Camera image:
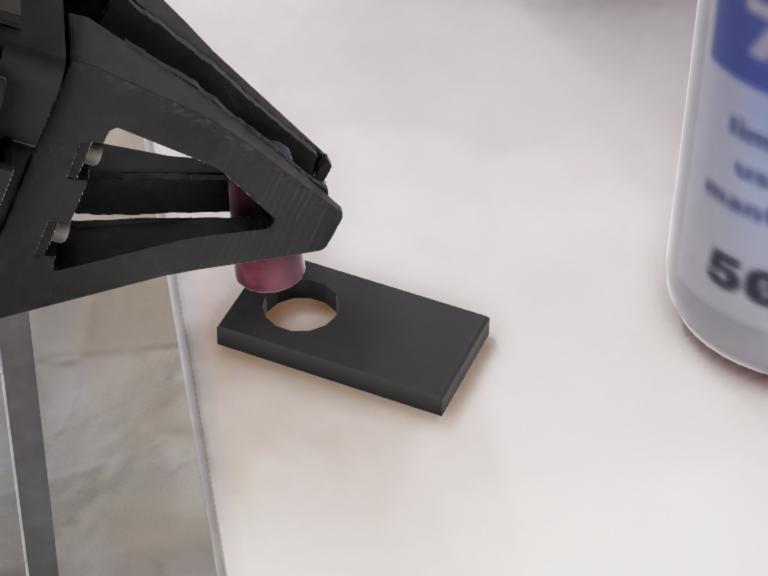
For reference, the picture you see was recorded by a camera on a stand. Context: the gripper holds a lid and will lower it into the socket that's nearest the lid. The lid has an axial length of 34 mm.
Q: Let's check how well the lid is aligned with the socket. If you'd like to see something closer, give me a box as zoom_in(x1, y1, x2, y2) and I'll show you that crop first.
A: zoom_in(150, 180, 380, 410)
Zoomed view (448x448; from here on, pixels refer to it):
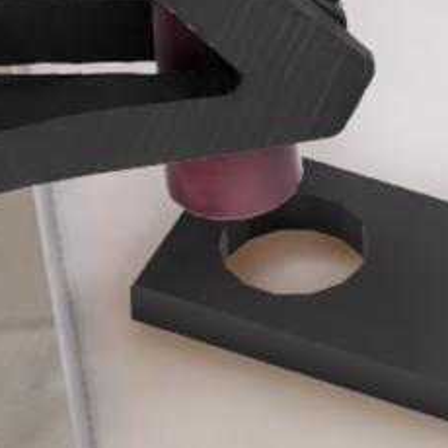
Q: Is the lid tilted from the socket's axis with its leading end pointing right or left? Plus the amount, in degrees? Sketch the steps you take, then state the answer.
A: Leading end at [234, 184]
10 mm back along its center line: [227, 116]
If it were straight, that would be at [233, 122]
The difference has a component of 5.2 px left
At about 8.41 px/mm, that's 5.2 / 8.41 = 0.6 mm
Its upper end leans asin(0.6 / 10) = 3° that way, so its leading end points right
=> Right, 3°
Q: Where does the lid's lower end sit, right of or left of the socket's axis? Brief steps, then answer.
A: Leading end at [234, 184], socket at [294, 243]
Gap along the axis ≈ 7.4 mm
Pushed straight in, it lands at [235, 228]
Its miss has a component of 58.5 px left
Scale that way ≈ 8.26 px/mm
Offset = 58.5 / 8.26 = 7.1 mm
=> Left
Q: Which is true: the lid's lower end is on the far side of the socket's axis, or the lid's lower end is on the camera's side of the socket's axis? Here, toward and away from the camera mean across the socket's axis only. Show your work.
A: Leading end at [234, 184], socket at [294, 243]
Gap along the axis ≈ 7.4 mm
Pushed straight in, it lands at [235, 228]
Its miss has a component of 16.0 px away from the camera
Scale that way ≈ 5.71 px/mm
Offset = 16.0 / 5.71 = 2.8 mm
=> Far side
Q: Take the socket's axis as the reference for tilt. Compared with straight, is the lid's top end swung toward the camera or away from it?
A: The top end is swung away from the camera.
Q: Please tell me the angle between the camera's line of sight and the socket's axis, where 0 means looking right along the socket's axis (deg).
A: 46°
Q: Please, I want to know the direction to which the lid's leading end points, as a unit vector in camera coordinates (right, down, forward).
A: [0.05, 0.81, 0.59]
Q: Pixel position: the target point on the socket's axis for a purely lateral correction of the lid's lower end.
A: [293, 199]
